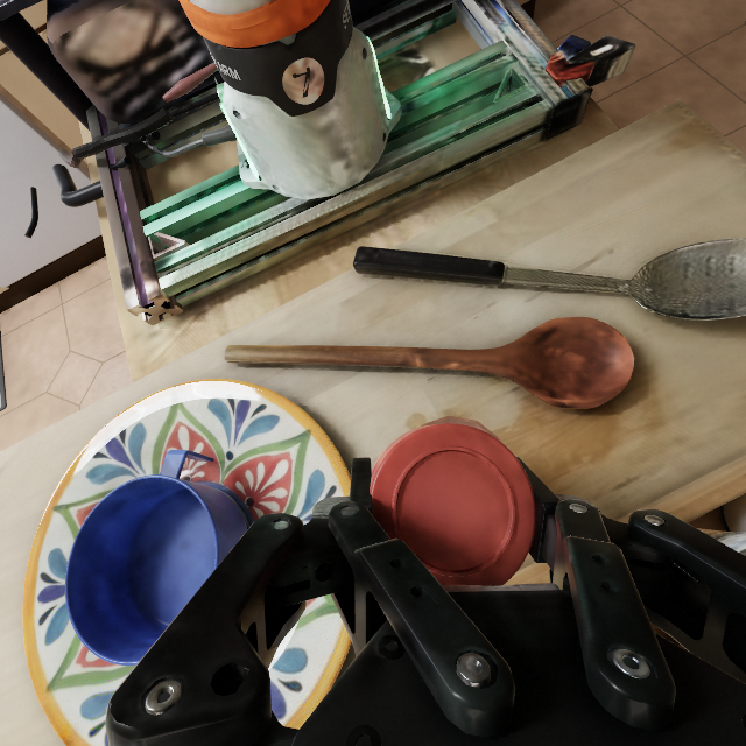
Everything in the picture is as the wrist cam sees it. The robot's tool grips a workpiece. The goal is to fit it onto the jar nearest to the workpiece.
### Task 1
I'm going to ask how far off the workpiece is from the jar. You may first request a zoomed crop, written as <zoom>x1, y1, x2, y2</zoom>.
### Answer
<zoom>310, 360, 590, 640</zoom>
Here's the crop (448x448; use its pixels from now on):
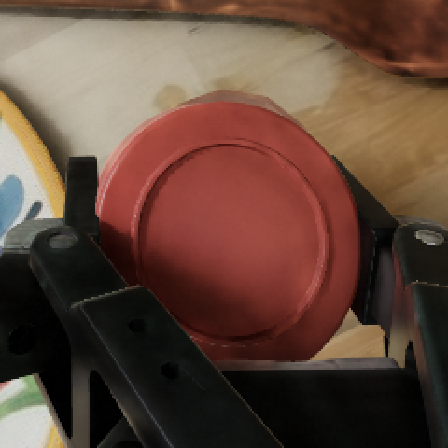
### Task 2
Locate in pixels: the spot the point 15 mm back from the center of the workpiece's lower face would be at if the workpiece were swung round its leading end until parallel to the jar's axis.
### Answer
[208, 224]
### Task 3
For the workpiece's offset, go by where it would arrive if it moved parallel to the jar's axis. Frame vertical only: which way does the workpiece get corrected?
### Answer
Toward the top
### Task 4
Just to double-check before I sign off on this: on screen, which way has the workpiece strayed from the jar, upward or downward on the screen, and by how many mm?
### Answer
Downward, 13.5 mm
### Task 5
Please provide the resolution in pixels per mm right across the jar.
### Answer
3.7
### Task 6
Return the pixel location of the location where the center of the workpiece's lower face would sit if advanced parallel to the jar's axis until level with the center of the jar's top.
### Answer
[215, 228]
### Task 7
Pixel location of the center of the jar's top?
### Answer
[230, 177]
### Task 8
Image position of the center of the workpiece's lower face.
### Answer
[210, 226]
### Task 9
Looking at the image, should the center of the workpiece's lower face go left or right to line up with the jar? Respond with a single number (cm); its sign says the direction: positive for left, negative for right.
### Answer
-0.49
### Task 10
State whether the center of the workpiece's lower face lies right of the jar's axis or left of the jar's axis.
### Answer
Left
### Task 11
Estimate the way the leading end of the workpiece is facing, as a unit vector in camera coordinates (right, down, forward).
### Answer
[-0.03, 0.20, 0.98]
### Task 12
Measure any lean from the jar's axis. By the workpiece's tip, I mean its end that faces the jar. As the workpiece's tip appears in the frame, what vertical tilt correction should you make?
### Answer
Tip tilted down
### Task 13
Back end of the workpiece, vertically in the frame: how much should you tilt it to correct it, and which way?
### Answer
7°, up
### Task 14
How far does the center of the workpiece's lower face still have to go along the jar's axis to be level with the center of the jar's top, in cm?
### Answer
Unclear when looking along the axis: roughly 2.60 to 4.50 cm. A side view would settle it.
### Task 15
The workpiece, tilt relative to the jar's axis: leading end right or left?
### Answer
Left
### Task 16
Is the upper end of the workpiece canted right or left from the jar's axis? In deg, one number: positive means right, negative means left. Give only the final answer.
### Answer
13
